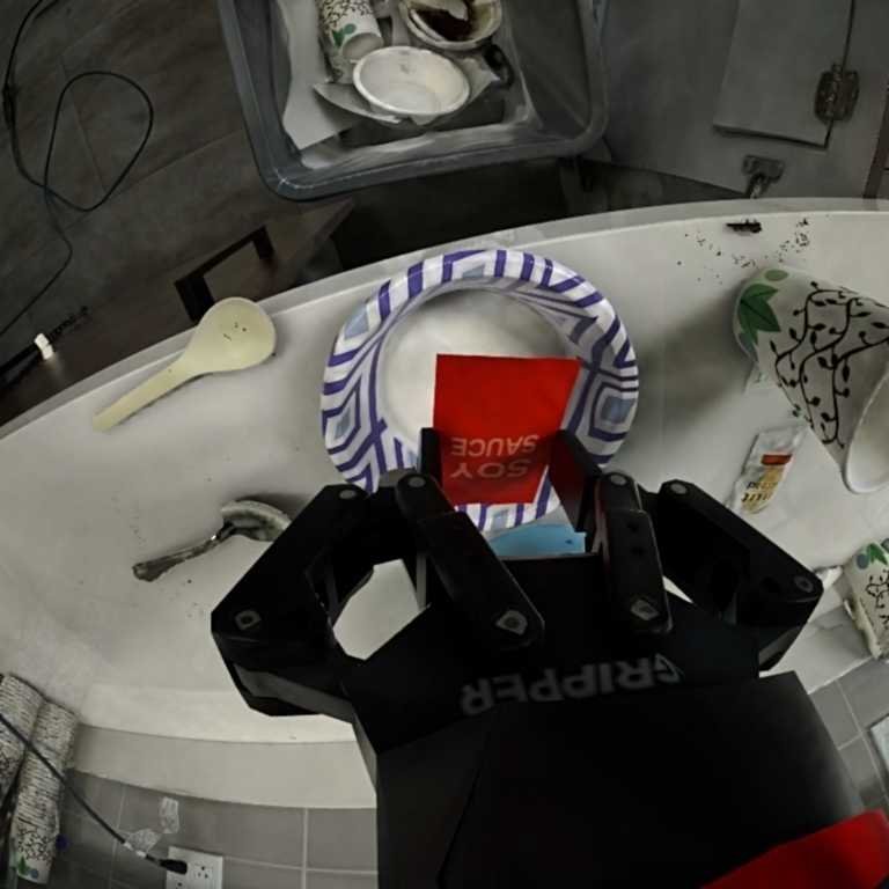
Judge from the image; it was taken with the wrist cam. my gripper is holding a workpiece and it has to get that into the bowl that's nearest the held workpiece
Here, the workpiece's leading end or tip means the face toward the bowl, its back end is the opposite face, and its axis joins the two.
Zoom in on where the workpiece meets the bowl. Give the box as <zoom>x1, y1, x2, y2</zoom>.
<zoom>180, 60, 720, 600</zoom>
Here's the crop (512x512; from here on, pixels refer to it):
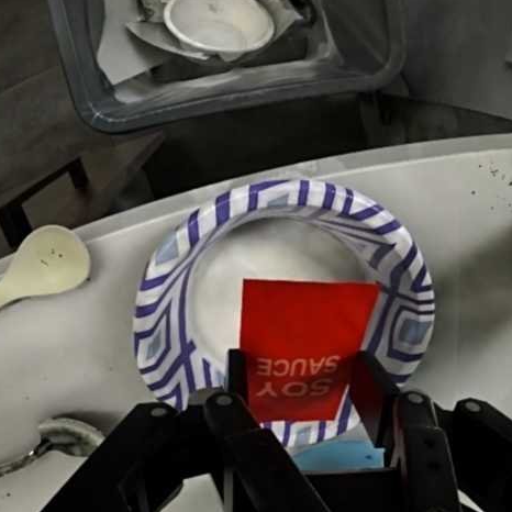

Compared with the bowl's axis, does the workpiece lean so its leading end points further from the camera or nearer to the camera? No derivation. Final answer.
nearer

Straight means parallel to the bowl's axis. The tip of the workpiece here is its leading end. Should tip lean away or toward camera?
away

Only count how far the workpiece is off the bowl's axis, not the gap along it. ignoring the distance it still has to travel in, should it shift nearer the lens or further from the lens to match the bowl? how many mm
further from the lens, 11.7 mm

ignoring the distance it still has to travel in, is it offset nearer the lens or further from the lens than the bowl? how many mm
nearer the lens, 11.7 mm

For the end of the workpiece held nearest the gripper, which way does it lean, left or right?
left

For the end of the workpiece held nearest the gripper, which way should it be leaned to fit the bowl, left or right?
right

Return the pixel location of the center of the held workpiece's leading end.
[297, 363]

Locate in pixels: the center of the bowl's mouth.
[290, 339]

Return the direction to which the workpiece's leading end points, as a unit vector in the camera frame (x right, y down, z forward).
[-0.04, -0.78, 0.63]

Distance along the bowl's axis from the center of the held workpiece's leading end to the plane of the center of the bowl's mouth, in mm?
34.2 mm

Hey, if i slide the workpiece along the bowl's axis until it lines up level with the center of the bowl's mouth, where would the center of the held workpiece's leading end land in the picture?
[285, 319]
